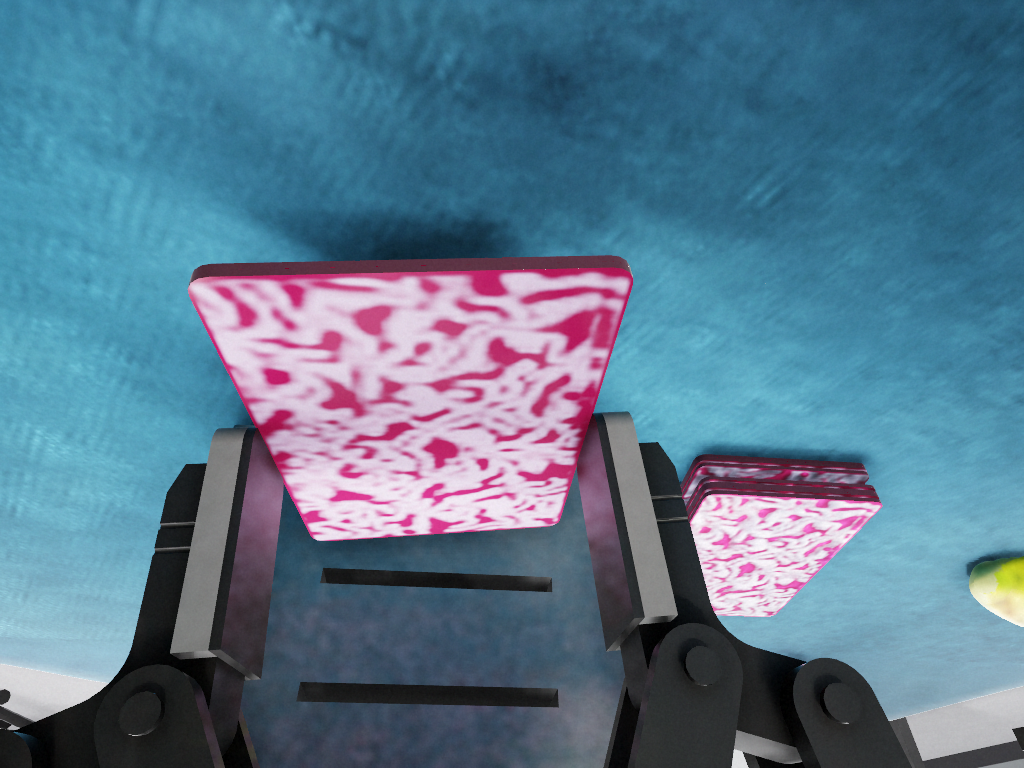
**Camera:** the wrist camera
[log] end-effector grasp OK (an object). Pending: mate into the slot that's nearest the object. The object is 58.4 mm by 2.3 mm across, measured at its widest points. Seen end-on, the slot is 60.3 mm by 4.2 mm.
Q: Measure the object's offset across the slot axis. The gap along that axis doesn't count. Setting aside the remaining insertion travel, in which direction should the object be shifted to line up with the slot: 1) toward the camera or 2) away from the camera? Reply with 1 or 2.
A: 1
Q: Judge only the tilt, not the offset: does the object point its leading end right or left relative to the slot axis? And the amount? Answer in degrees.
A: right, 3°
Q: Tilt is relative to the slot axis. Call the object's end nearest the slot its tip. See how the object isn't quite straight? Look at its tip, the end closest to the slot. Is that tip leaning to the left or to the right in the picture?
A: Right
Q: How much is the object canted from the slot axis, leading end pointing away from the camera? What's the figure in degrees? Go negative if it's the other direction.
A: 8
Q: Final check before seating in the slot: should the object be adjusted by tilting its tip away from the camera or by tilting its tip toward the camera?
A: It should be adjusted by tilting its tip 8° toward the camera.
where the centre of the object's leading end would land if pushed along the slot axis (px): (436, 569)
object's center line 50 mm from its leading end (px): (429, 420)
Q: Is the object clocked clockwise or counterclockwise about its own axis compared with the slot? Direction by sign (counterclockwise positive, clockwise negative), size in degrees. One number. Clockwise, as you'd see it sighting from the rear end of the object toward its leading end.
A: 5
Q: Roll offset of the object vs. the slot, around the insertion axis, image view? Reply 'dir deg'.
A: ccw 5
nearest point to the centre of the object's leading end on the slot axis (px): (441, 540)
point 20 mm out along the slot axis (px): (440, 542)
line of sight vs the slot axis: 26°
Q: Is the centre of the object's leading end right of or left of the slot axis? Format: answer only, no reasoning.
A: left
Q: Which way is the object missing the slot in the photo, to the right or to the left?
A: It's missing it to the left.
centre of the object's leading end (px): (438, 529)
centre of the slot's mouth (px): (438, 580)
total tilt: 8°
